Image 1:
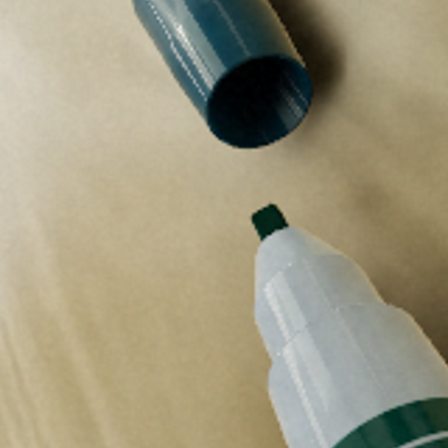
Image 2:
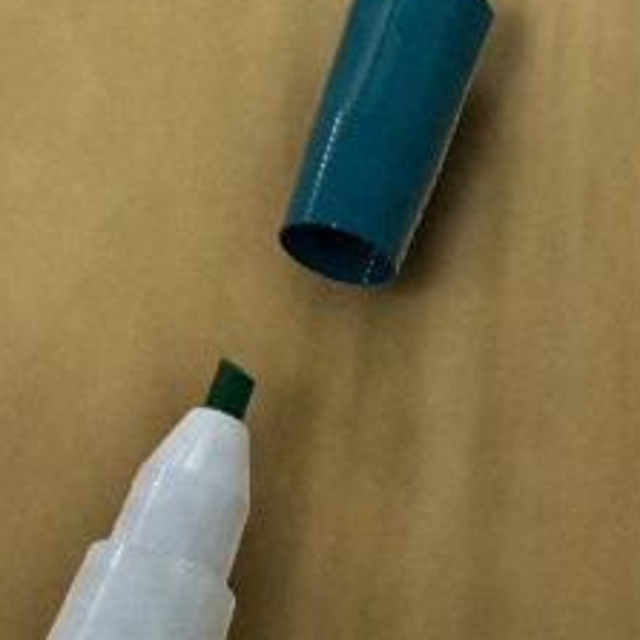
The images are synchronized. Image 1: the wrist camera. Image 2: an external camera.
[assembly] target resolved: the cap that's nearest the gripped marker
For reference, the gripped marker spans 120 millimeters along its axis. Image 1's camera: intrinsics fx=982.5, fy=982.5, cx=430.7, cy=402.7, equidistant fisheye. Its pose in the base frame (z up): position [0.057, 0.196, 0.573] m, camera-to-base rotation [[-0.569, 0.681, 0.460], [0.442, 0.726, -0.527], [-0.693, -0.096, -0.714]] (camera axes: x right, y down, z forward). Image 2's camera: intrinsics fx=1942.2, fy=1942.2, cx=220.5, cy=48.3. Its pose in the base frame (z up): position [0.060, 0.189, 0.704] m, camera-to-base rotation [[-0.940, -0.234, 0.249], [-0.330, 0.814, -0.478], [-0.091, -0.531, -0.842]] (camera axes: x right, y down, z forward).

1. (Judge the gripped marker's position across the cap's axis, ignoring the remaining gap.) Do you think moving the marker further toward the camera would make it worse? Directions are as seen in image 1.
No

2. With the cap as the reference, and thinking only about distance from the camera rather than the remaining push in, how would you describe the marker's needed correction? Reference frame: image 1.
Closer to the camera

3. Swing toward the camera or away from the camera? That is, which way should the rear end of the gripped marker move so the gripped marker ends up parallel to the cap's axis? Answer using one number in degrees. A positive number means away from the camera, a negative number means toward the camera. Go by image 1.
1

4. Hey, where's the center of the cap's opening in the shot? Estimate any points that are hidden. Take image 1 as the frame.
(260, 102)

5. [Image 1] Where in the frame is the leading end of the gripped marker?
(265, 213)

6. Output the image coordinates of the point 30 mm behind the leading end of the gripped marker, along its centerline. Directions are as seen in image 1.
(369, 409)

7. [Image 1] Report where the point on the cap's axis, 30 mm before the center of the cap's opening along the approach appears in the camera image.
(355, 257)

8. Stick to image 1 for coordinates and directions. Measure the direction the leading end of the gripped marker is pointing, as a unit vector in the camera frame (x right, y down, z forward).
[-0.43, -0.72, 0.54]

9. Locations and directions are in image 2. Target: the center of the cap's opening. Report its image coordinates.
(336, 254)

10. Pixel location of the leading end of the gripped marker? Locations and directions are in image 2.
(238, 360)

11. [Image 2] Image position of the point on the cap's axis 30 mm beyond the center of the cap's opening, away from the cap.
(248, 504)

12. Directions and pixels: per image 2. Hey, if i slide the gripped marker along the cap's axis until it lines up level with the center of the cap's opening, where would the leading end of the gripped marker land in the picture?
(285, 233)

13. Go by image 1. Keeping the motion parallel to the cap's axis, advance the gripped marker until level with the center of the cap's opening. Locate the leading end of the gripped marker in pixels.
(224, 136)
